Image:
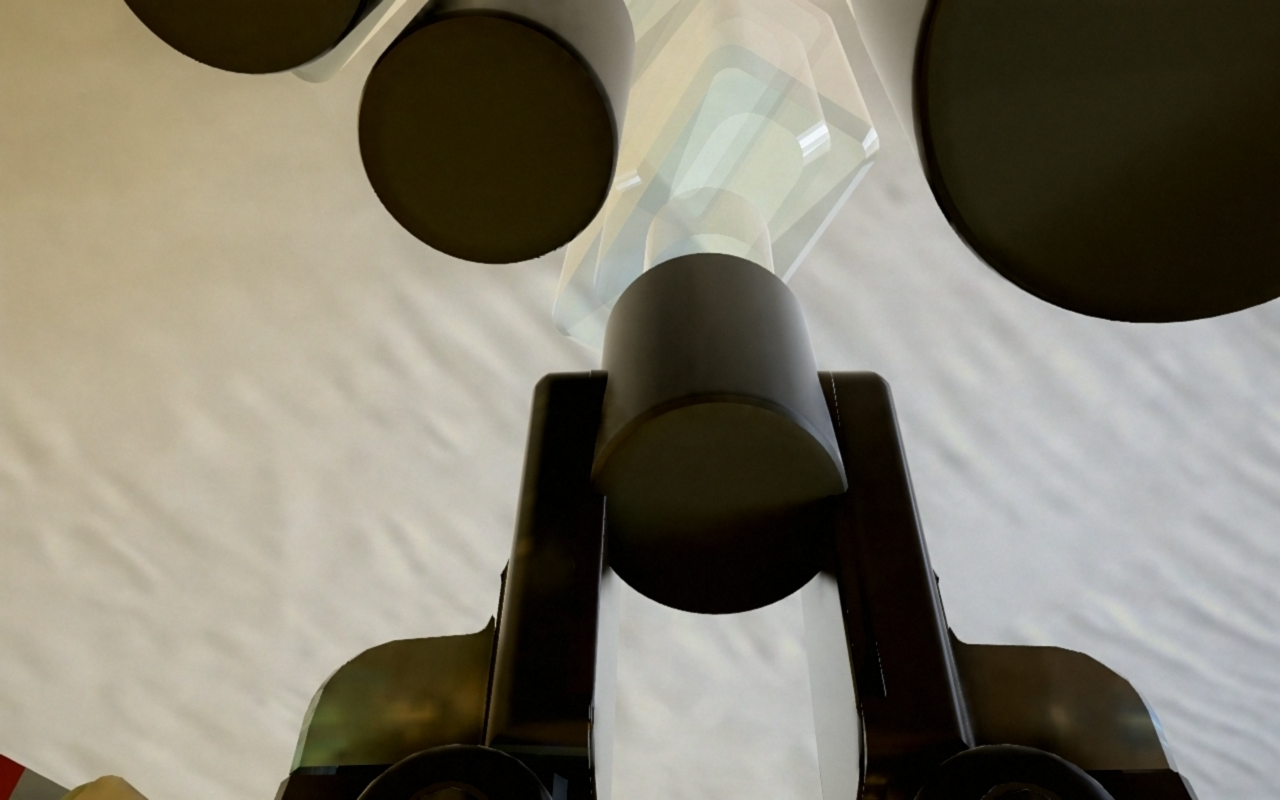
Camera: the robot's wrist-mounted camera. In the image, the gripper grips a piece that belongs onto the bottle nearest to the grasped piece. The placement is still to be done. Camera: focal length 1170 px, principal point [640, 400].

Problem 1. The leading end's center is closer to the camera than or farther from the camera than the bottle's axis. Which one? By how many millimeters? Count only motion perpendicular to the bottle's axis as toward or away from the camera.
5 mm farther
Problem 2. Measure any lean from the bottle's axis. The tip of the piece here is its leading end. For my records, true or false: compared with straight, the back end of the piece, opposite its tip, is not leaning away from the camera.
True
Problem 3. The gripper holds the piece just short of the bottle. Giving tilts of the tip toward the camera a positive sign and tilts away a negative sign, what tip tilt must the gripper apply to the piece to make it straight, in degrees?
+2°
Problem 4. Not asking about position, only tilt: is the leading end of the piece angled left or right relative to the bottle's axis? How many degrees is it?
2 deg left
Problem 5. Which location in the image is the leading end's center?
[706, 348]
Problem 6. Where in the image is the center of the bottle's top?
[708, 296]
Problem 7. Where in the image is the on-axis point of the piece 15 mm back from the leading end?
[712, 429]
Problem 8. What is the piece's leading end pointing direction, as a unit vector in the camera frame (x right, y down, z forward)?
[0.02, -0.48, 0.88]
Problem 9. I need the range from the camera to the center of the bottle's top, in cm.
10.9 cm
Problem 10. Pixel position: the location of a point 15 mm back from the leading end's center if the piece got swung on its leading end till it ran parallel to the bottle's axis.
[707, 436]
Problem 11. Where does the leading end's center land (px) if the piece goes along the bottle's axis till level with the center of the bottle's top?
[706, 342]
